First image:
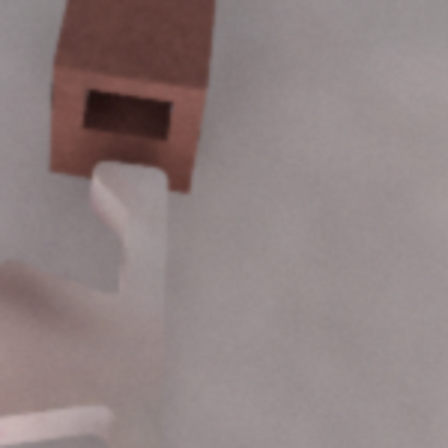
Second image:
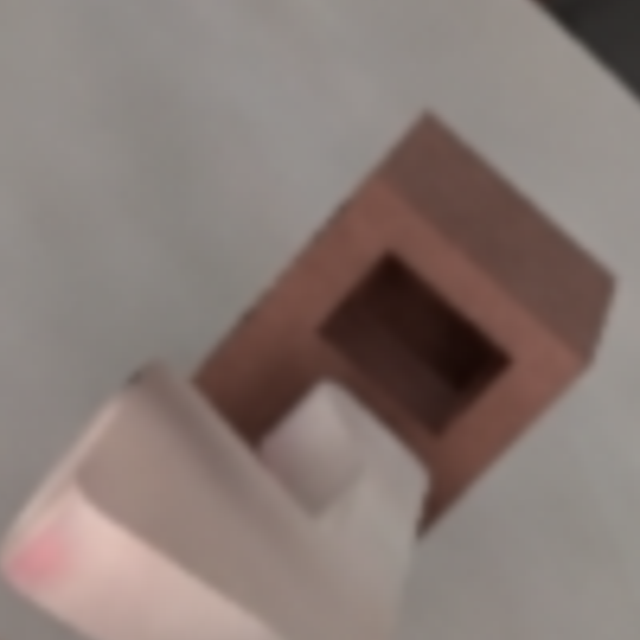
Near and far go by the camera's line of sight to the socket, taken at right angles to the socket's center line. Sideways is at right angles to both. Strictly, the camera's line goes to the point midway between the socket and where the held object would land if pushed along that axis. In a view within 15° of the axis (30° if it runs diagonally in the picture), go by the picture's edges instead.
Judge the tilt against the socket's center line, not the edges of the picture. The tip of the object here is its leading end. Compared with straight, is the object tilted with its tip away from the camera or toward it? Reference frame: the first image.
It's tilted with its tip away from the camera.

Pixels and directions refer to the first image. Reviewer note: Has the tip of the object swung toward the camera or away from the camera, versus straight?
The tip has swung 3.3° away from the camera.

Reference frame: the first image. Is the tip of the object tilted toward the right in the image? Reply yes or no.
no

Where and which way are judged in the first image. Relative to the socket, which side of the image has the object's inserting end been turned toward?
Left

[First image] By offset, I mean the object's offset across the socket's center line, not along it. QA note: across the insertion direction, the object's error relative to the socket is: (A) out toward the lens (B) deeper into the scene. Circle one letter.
B

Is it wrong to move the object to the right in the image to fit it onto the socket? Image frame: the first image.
Yes

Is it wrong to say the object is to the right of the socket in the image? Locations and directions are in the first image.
No

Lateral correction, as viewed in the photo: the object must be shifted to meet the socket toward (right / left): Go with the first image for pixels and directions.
Left
